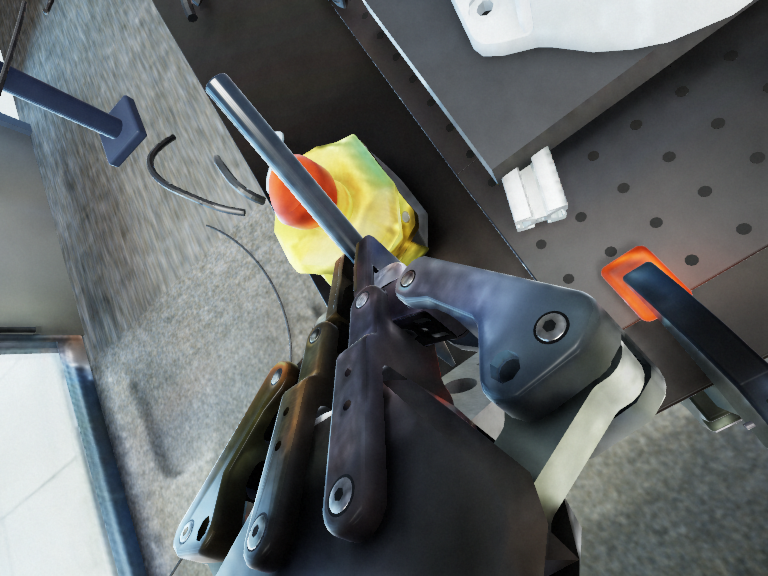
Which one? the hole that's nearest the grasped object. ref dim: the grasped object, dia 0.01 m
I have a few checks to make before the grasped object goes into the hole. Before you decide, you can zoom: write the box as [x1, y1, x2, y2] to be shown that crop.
[420, 330, 520, 430]
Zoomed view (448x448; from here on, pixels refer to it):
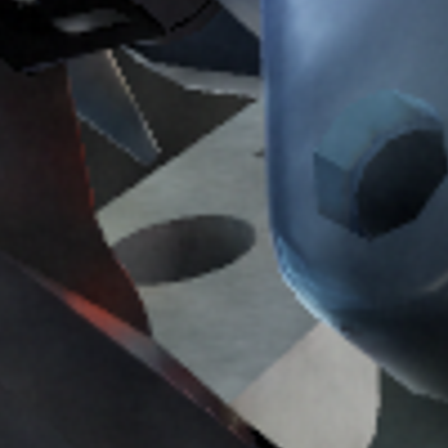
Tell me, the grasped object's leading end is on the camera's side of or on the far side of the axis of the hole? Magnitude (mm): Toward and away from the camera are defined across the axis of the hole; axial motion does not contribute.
0.3 mm to the far side
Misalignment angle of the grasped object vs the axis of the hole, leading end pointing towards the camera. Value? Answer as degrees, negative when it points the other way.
-7
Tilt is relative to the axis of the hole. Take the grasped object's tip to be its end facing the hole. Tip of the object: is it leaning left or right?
Right.
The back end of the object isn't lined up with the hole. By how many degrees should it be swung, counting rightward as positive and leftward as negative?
+23°
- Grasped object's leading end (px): [152, 157]
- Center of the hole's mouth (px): [176, 249]
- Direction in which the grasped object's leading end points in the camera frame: [0.64, 0.75, 0.16]
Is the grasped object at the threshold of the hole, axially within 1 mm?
No
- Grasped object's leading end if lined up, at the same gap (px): [152, 158]
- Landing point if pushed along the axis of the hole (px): [176, 248]
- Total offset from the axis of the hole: 0.3 mm
